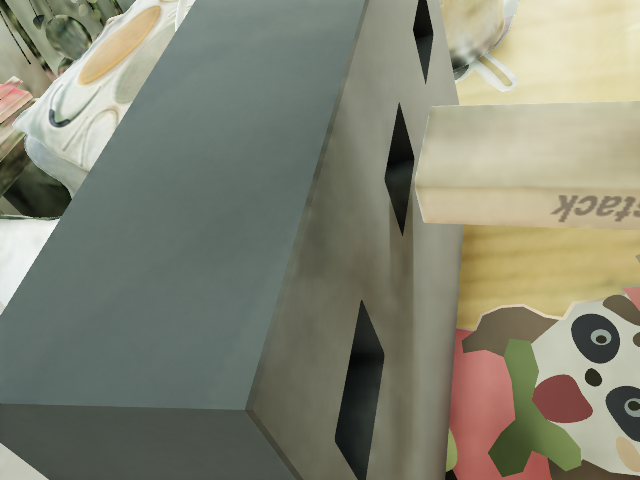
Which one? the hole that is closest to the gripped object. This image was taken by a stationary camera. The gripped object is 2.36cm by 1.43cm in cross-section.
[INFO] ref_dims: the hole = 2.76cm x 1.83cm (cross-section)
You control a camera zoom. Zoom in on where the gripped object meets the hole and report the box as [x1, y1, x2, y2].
[280, 0, 640, 360]
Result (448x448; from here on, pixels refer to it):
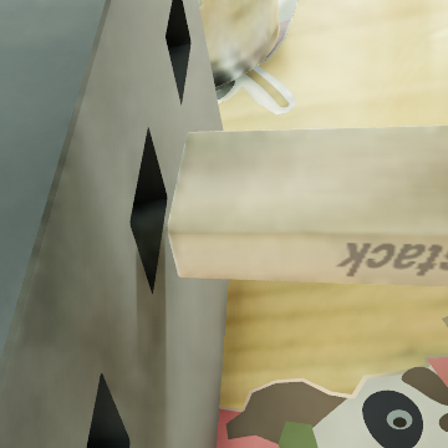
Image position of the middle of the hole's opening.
(150, 209)
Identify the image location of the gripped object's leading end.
(182, 204)
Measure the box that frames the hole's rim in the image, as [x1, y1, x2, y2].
[129, 124, 167, 296]
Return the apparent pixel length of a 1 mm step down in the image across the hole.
5.4
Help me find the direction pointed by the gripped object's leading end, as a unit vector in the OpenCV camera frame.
[-0.93, -0.05, 0.36]
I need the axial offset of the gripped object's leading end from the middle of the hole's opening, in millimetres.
6.1 mm
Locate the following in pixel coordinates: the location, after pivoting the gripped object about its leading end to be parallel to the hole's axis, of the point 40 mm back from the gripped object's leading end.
(418, 179)
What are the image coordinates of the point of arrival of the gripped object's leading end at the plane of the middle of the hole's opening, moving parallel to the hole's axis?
(150, 207)
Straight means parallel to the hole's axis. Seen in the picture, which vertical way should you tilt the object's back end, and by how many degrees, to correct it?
Up, 6.2°
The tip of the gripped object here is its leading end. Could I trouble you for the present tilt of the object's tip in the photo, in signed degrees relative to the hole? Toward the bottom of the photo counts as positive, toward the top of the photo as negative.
-6.2°
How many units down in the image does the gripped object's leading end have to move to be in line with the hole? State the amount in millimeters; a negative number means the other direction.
0.2
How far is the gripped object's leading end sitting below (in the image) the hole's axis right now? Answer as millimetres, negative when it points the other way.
-0.2
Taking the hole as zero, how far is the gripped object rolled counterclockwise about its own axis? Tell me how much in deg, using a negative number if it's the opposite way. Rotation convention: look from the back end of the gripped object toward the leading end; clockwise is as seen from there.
7.8
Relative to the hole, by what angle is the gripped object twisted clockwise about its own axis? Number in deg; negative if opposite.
-7.8
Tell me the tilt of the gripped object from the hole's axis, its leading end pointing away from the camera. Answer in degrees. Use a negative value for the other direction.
1.3
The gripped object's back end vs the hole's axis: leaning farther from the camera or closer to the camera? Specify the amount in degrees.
Closer, 1.3°
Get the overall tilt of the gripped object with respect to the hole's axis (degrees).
6.3°
